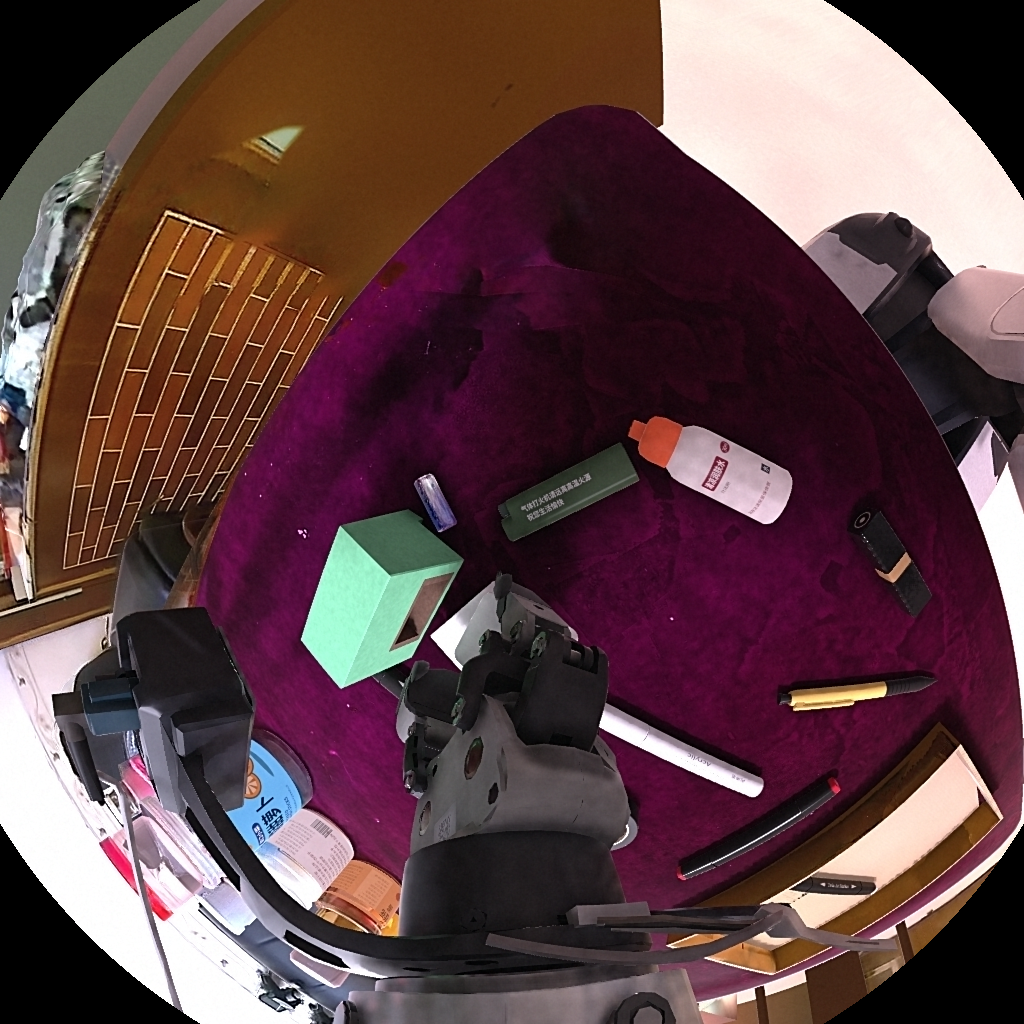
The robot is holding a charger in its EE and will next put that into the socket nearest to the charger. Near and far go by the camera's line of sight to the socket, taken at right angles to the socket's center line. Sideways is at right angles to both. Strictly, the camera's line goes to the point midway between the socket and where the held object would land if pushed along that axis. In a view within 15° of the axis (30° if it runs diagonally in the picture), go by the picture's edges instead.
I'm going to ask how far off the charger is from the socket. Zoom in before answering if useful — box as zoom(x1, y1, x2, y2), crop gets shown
zoom(360, 450, 630, 720)
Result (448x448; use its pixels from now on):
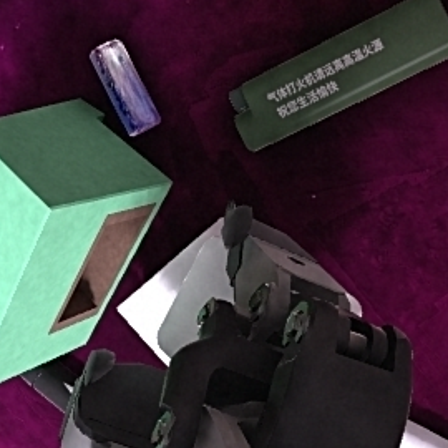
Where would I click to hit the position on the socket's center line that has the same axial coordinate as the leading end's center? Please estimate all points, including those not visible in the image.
(171, 333)
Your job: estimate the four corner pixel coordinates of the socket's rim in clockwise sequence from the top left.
(105, 225), (146, 214), (97, 307), (57, 323)
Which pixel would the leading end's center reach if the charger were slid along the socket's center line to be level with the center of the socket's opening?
(123, 217)
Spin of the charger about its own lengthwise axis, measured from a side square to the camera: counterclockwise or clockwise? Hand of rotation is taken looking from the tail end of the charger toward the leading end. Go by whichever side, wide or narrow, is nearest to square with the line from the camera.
counterclockwise
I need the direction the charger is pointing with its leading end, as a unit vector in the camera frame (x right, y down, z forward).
[-0.76, -0.49, 0.42]
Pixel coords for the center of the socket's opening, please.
(101, 269)
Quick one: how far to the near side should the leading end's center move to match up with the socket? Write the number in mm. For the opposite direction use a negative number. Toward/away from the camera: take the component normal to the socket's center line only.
-16
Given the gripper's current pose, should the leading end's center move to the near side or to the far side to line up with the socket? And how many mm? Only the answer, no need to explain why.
far side, 16 mm
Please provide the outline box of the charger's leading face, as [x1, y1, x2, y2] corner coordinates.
[152, 224, 244, 338]
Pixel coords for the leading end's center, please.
(198, 281)
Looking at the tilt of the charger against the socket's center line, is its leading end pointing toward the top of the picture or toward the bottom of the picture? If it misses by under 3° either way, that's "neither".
neither
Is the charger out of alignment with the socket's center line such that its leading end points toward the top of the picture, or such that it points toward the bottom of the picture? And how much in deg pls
down, 1°
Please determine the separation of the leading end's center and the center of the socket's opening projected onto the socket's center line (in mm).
34 mm
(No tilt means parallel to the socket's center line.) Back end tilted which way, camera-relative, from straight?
Toward the camera.
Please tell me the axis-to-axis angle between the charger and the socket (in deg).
4°
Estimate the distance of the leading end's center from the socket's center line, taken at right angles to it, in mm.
25 mm
